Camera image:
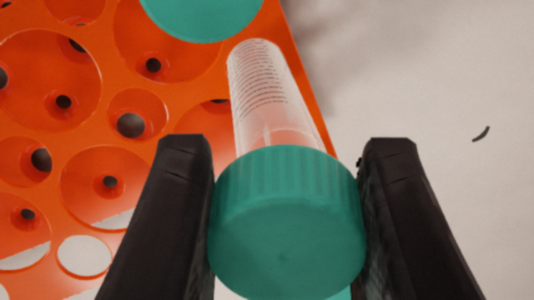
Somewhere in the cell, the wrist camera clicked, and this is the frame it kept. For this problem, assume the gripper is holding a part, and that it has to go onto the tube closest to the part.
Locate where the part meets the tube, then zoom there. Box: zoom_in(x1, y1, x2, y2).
zoom_in(90, 0, 390, 300)
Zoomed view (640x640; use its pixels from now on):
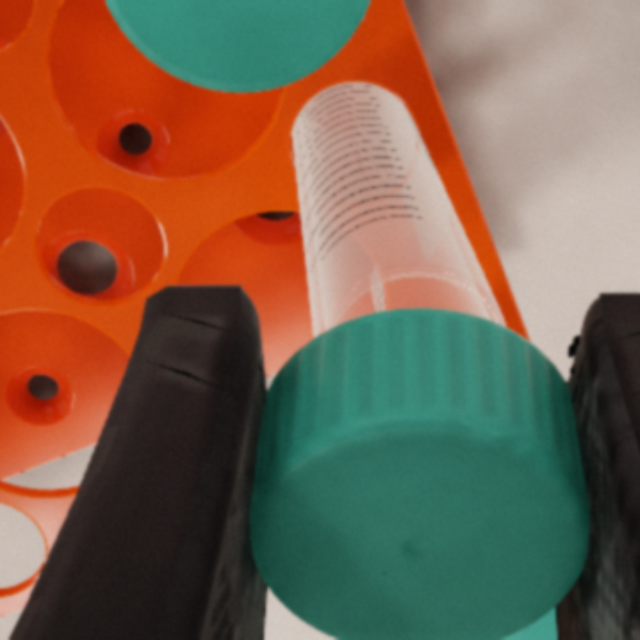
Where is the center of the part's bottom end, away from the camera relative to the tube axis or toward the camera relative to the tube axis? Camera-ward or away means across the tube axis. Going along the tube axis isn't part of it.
Toward
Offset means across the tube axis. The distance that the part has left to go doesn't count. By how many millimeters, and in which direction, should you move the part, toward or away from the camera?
5.1 mm away from the camera
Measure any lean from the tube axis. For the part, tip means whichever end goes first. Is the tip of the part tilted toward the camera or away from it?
toward
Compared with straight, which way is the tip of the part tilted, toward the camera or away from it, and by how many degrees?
Toward the camera, 10.2°
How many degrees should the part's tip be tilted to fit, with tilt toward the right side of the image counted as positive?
-8.3°
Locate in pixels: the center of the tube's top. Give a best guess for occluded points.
(413, 354)
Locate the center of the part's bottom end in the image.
(417, 433)
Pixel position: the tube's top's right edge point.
(508, 329)
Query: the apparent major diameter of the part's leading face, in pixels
317
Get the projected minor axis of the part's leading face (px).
237
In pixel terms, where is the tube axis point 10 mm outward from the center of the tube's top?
(428, 410)
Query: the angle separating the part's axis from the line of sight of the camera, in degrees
41.6
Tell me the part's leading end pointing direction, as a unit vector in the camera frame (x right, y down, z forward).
[0.01, -0.59, 0.81]
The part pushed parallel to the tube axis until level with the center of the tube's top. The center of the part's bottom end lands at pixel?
(386, 304)
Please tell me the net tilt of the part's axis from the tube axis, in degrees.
13.1
